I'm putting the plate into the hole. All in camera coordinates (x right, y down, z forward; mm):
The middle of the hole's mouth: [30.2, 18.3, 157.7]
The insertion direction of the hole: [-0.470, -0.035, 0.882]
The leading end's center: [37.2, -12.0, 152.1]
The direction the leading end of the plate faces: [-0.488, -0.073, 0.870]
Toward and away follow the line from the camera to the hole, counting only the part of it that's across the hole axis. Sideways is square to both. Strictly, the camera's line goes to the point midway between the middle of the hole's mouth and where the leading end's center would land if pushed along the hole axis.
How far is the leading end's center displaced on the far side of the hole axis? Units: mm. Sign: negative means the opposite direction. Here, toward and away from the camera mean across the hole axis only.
1.3
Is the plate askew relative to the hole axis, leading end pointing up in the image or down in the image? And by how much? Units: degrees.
up, 2°
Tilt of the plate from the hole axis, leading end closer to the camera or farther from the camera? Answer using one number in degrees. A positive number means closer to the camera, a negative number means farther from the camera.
1
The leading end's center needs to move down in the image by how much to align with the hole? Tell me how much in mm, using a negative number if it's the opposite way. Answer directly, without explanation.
30.7
